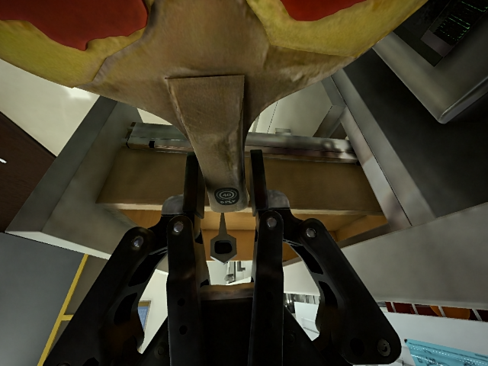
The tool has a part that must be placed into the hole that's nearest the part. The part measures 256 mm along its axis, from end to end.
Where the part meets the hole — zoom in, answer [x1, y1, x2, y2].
[110, 40, 370, 300]
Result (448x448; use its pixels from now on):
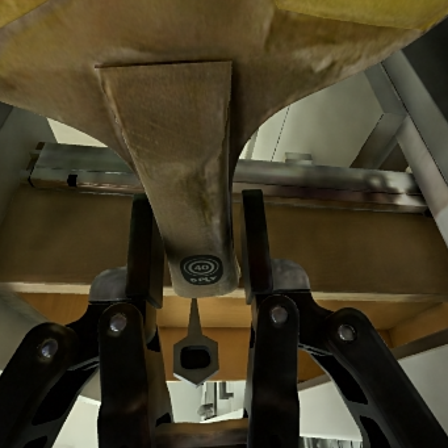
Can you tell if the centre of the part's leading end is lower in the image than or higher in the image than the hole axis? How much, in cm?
0.16 cm lower
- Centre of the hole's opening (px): [195, 356]
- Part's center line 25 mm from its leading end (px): [203, 250]
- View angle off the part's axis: 26 deg
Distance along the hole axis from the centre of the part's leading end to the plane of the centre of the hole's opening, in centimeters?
Unclear from nearly end-on: probably 18.30 to 21.90 cm. A look from the side would help.
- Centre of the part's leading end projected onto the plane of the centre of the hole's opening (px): [199, 358]
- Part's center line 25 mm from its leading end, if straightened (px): [208, 250]
